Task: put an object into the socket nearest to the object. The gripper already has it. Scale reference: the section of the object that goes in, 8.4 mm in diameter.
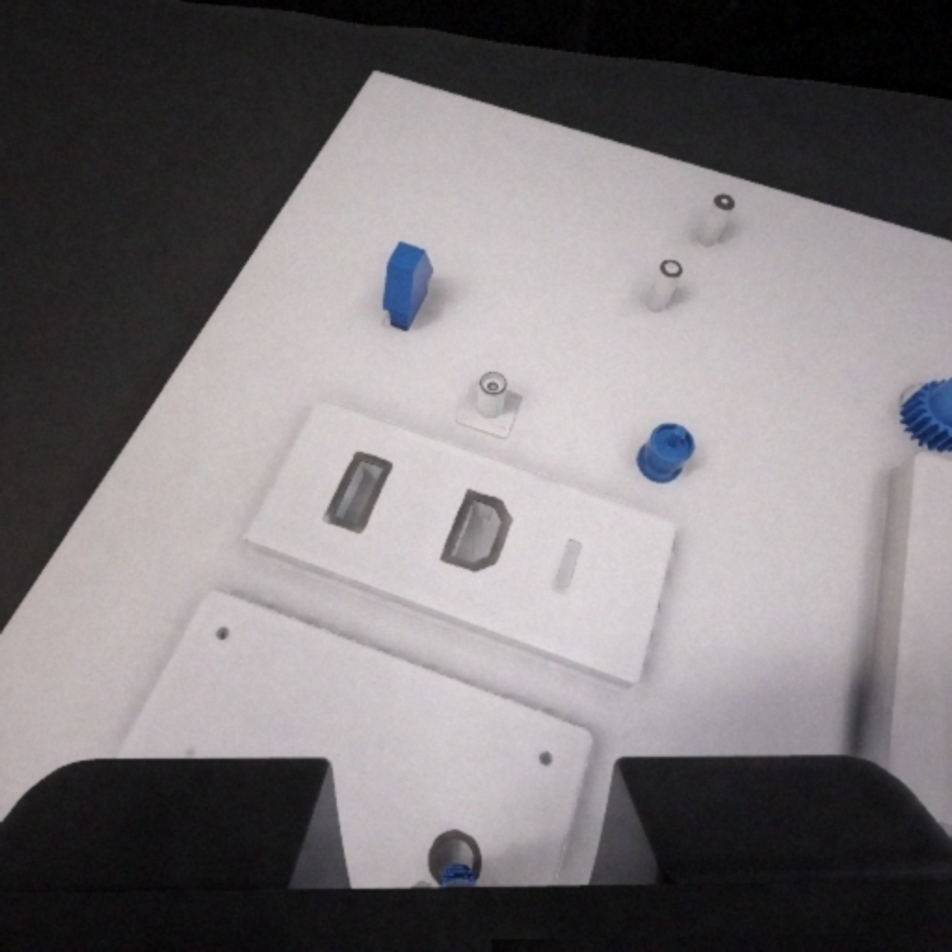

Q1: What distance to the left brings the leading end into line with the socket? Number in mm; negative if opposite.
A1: 0.7
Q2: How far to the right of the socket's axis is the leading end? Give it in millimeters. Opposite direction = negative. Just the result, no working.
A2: 0.7
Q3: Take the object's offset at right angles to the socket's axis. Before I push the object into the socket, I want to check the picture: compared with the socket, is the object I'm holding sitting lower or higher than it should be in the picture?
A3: lower
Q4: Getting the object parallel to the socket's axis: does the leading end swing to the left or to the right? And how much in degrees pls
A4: Hard to tell from this view: somewhere between 7° left and 37° right. A closer look or another angle would help.
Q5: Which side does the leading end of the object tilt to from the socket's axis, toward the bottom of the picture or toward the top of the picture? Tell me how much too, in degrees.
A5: Unclear from this view: probably between 25° up and 13° down. I'd look again from closer, or from another side.
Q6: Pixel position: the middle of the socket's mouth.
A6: (454,860)
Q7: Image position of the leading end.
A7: (458,882)
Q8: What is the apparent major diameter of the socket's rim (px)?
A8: 42 px
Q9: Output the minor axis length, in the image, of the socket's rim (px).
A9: 37 px
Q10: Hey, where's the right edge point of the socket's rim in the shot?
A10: (473,860)
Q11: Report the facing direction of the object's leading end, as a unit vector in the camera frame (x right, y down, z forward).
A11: [-0.03, 0.25, 0.97]
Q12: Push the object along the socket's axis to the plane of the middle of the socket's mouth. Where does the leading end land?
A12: (457,881)
